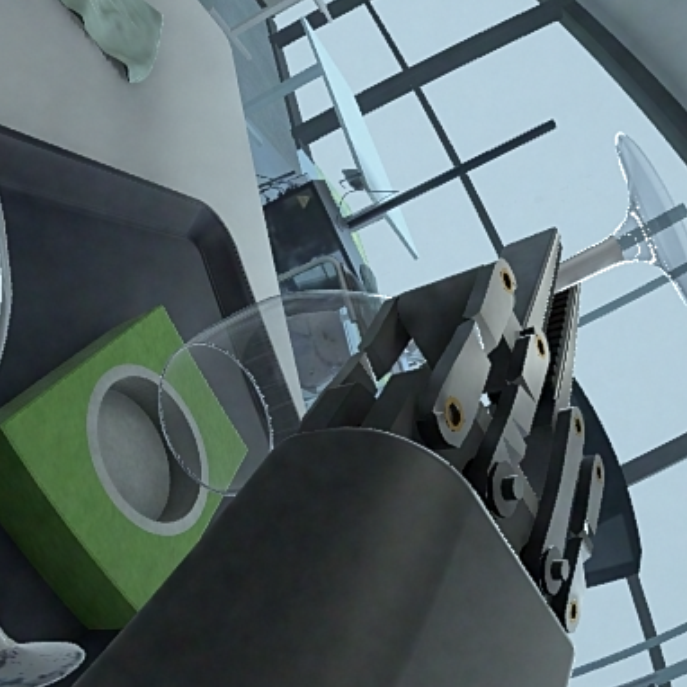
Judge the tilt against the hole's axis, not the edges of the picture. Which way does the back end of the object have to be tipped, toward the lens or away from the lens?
Away from the lens
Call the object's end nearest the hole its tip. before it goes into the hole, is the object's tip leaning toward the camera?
no
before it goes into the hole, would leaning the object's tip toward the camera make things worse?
no
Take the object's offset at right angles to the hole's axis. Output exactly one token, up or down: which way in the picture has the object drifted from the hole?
up
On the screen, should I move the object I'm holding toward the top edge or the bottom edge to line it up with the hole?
bottom
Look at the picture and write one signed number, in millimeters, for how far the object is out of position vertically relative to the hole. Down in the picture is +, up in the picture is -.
-3.7 mm
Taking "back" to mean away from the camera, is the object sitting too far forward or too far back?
too far forward
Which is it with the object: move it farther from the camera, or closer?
Move it farther from the camera, 17.3 mm.
